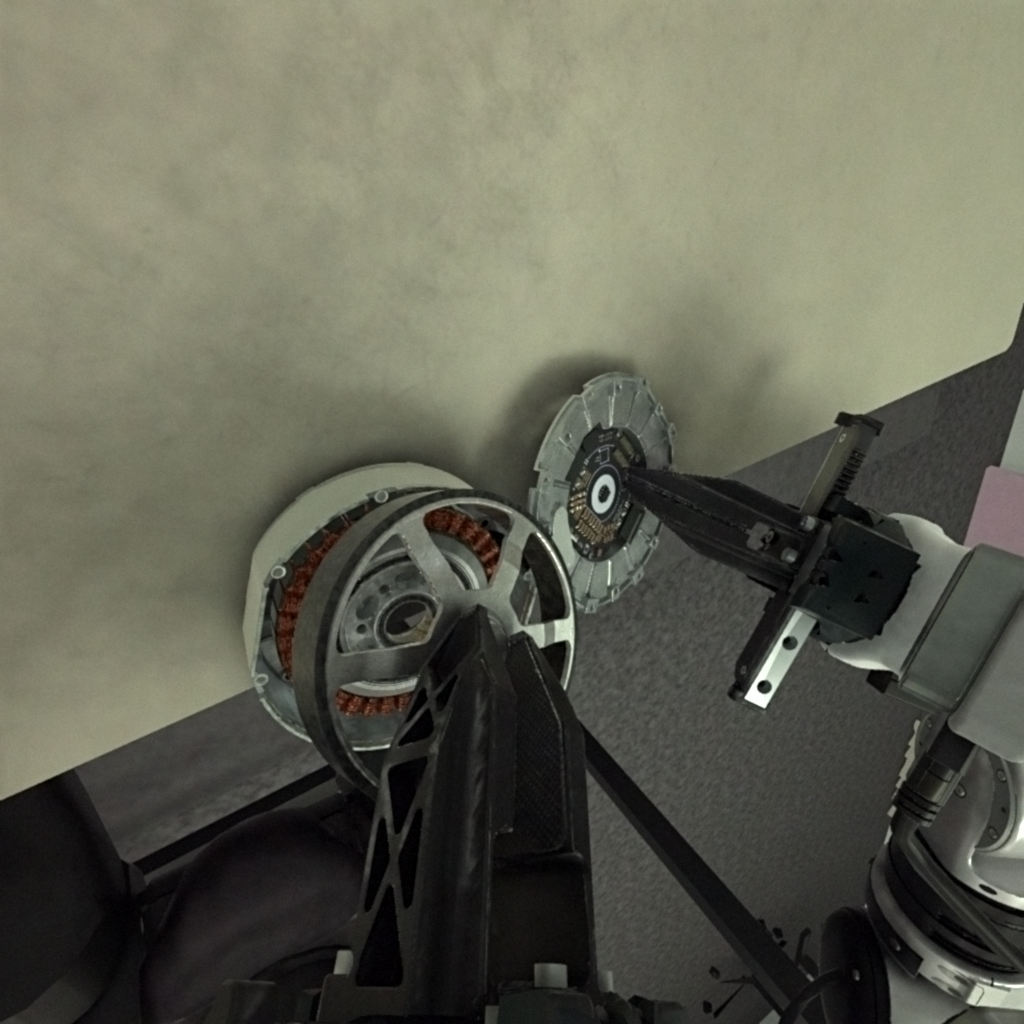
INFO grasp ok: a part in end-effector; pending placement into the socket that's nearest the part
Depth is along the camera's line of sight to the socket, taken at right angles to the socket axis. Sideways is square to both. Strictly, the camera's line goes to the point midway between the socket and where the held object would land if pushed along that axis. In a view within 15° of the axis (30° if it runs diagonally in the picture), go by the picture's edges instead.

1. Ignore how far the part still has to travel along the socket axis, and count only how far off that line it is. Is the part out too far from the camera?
No

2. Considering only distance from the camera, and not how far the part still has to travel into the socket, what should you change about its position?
Move it farther from the camera

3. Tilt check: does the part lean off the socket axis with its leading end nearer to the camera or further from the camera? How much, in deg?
further, 14°

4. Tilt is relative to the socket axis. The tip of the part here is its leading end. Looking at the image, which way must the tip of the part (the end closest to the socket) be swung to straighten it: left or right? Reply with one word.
right

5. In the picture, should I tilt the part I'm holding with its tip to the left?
No

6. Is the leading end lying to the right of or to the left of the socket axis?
right

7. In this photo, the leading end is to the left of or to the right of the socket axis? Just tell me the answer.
right
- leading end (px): x=421, y=633
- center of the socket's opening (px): x=408, y=622
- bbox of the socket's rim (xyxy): [386, 602, 430, 642]
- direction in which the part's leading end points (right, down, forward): [-0.65, 0.04, 0.76]
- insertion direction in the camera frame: [-0.49, -0.35, 0.80]
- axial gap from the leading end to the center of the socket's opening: 11.0 mm
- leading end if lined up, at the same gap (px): x=420, y=641
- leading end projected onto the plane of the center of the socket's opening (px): x=409, y=615
